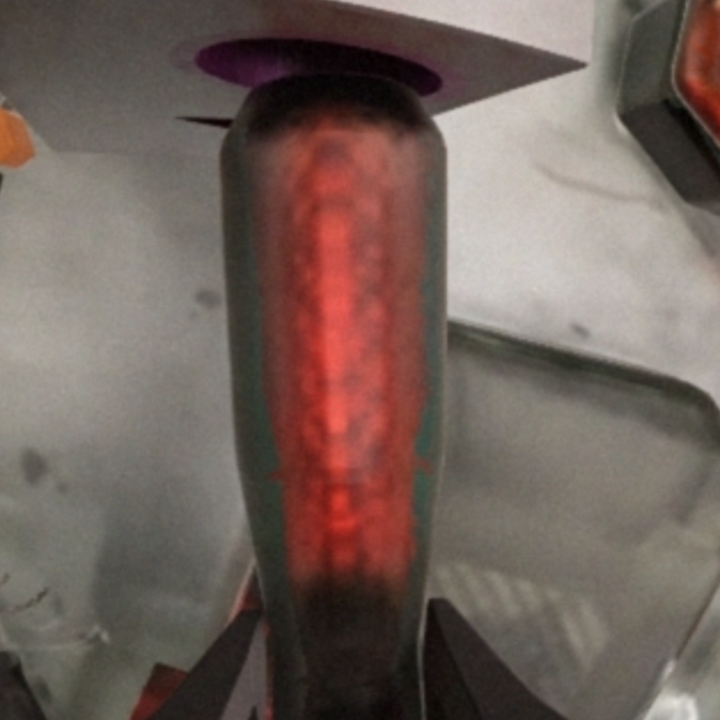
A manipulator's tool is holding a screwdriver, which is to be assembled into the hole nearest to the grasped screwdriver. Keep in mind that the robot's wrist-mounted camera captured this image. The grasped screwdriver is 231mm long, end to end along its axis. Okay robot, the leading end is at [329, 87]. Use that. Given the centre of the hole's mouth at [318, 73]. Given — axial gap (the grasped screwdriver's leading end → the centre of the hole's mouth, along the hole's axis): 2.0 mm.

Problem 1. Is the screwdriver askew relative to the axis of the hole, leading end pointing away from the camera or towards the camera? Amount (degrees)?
away, 4°
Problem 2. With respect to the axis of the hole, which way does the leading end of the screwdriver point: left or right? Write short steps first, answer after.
Leading end at [329, 87]
50 mm back along its center line: [351, 457]
If it were straight, that would be at [292, 451]
The difference has a component of 58.5 px right
At about 7.29 px/mm, that's 58.5 / 7.29 = 8.0 mm
Its rear end leans asin(8.0 / 50) = 9° that way, so its leading end points left
Answer: left
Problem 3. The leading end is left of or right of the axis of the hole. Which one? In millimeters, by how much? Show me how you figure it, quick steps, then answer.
Leading end at [329, 87], hole at [318, 73]
Gap along the axis ≈ 2.0 mm
Pushed straight in, it lands at [330, 73]
Its miss has a component of 12.2 px right
Scale that way ≈ 7.44 px/mm
Offset = 12.2 / 7.44 = 1.6 mm
Answer: right, 1.6 mm
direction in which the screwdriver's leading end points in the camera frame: [-0.06, -0.99, -0.13]
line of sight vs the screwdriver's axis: 74°
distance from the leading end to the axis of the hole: 1.7 mm
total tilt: 10°
